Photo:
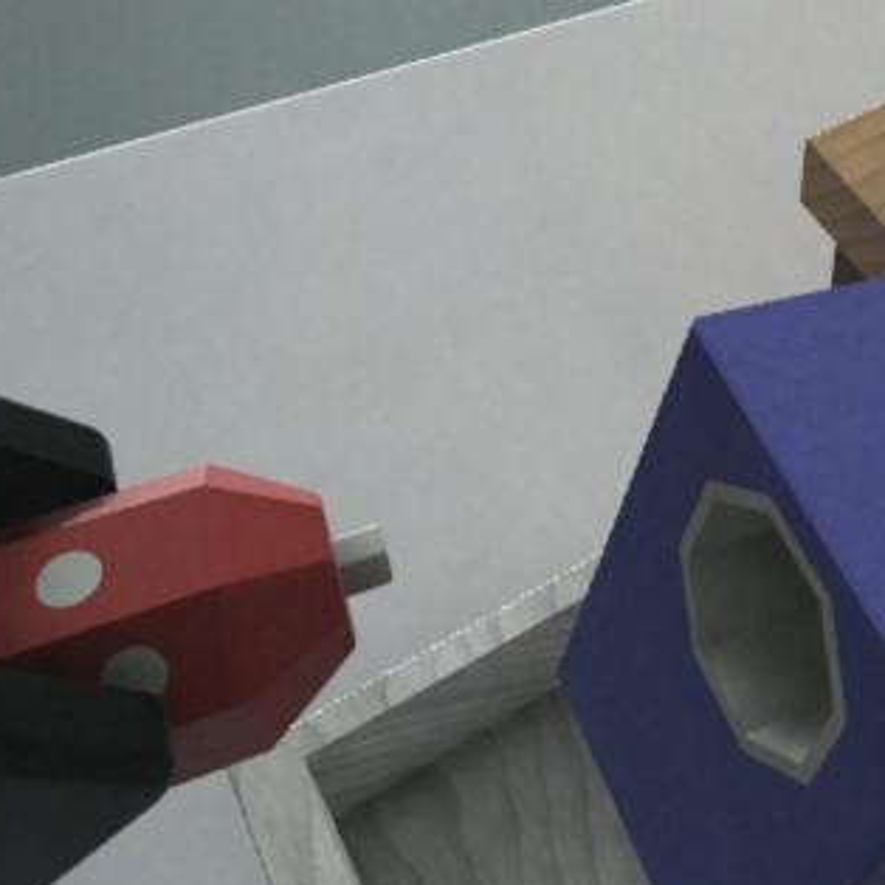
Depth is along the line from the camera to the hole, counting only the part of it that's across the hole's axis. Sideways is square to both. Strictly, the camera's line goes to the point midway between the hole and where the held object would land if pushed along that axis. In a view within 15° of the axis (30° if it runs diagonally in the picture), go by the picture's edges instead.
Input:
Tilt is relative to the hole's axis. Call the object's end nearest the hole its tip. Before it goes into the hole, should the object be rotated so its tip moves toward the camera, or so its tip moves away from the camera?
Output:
It should be rotated so its tip moves away from the camera.

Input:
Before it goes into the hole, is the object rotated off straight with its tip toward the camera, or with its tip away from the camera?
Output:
It's rotated with its tip toward the camera.

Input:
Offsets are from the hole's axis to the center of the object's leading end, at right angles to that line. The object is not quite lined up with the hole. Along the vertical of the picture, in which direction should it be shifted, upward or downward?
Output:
Downward

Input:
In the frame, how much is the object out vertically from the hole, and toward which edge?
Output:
16.0 mm, toward the top edge

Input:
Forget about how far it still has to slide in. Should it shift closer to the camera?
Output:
Yes

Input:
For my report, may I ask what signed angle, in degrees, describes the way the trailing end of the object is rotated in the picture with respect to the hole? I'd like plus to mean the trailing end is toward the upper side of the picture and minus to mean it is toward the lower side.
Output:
-2°

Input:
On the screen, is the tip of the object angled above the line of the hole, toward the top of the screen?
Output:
Yes

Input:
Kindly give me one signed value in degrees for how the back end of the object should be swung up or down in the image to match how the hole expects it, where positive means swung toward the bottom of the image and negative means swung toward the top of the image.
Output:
-2°
